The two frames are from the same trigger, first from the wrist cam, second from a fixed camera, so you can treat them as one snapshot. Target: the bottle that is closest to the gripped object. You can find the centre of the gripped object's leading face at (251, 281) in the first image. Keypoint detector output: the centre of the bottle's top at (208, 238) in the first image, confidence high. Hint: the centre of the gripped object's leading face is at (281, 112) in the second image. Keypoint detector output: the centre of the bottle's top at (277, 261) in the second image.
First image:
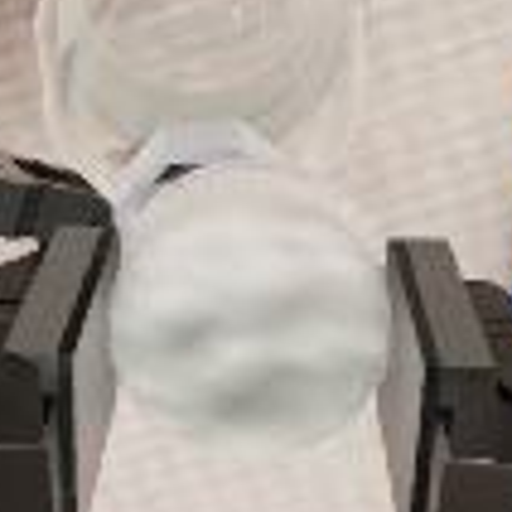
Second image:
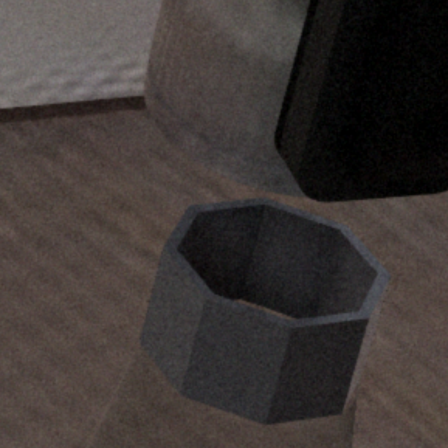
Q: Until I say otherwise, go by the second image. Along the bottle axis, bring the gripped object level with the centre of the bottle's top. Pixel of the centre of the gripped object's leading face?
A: (248, 237)

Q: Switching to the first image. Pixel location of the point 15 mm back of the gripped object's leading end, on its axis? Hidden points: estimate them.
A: (249, 333)

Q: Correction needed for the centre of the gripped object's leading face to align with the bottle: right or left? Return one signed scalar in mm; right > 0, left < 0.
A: -5

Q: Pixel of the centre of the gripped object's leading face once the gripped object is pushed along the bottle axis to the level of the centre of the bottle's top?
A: (246, 228)

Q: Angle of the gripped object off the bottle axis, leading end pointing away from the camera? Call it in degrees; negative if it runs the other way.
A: +2

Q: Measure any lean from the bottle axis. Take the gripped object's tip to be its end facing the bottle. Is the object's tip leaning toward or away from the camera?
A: It's leaning away from the camera.

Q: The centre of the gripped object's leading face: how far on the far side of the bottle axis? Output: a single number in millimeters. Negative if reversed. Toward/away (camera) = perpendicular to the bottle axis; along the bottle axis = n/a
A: -1

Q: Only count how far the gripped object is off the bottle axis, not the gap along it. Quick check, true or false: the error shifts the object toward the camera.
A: True

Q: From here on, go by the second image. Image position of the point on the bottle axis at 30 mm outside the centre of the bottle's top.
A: (338, 34)

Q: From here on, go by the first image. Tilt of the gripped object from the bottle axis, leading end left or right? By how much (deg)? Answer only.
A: Right, 3°

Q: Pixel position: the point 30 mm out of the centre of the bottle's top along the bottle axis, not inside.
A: (212, 342)
